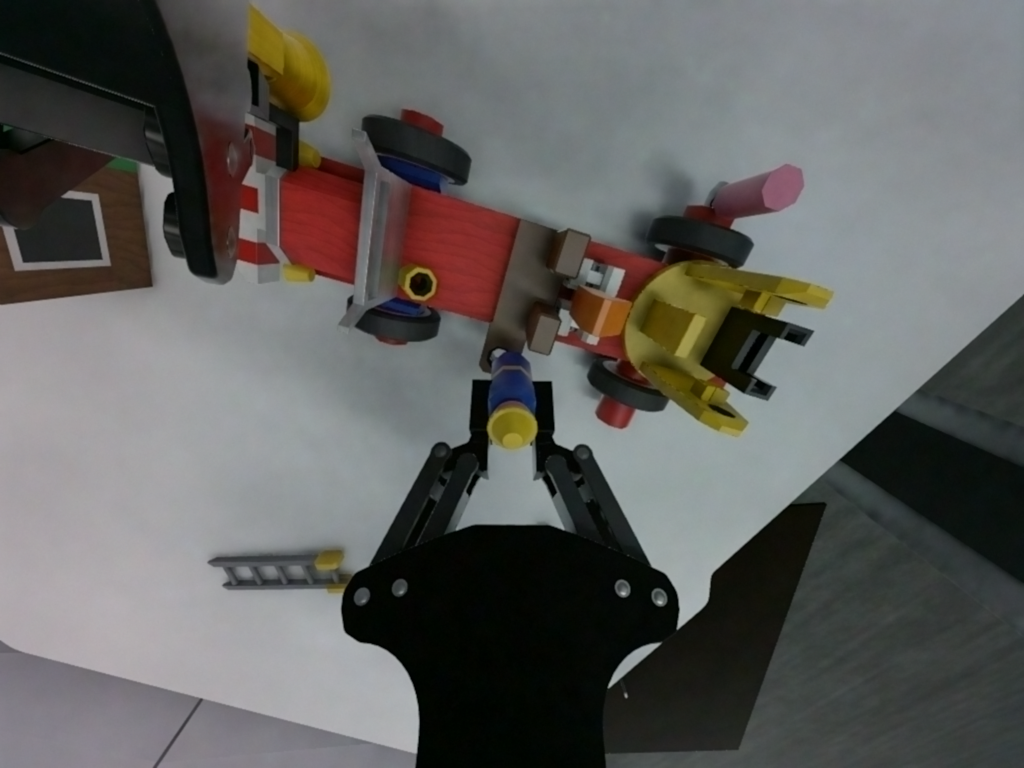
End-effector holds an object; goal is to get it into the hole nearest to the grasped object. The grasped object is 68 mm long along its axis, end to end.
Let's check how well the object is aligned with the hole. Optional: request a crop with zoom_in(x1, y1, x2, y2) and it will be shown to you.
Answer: zoom_in(480, 310, 580, 410)
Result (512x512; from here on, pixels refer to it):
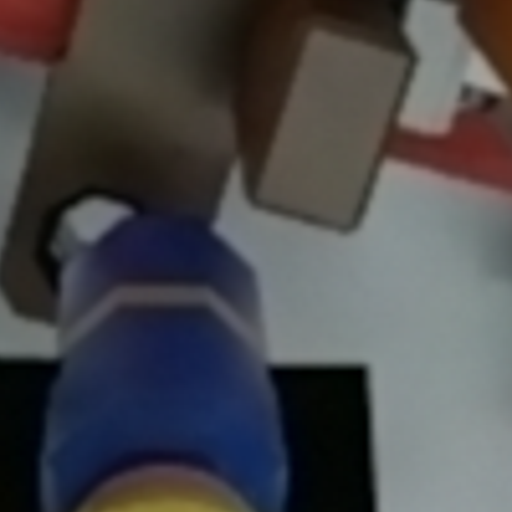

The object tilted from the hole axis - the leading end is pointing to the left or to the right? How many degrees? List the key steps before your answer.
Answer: Leading end at (158, 233)
30 mm back along its center line: (161, 377)
If it were straight, that would be at (153, 356)
The difference has a component of 9.9 px to the right
At about 13.06 px/mm, that's 9.9 / 13.06 = 0.8 mm
Its back end leans asin(0.8 / 30) = 2° that way, so its leading end points to the left
So: left, 2°

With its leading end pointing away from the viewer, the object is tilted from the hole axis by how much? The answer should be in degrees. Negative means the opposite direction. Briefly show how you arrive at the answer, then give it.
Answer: Leading end at (158, 233)
30 mm back along its center line: (161, 377)
If it were straight, that would be at (153, 356)
The difference has a component of 20.7 px away from the viewer
At about 12.06 px/mm, that's 20.7 / 12.06 = 1.7 mm
Its back end leans asin(1.7 / 30) = 3° that way, so its leading end points toward the viewer
So: -3

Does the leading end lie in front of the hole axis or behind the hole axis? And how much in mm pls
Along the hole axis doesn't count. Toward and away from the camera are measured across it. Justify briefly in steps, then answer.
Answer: Leading end at (158, 233), hole at (98, 250)
Gap along the axis ≈ 4.4 mm
Pushed straight in, it lands at (159, 219)
Its miss has a component of 36.7 px toward the viewer
Scale that way ≈ 9.99 px/mm
Offset = 36.7 / 9.99 = 3.7 mm
So: in front, 3.7 mm

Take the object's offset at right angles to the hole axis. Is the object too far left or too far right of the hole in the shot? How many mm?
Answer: Right, 5.5 mm

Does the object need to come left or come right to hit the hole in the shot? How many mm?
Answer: Left, 5.5 mm
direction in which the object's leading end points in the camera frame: [-0.01, -0.44, 0.90]
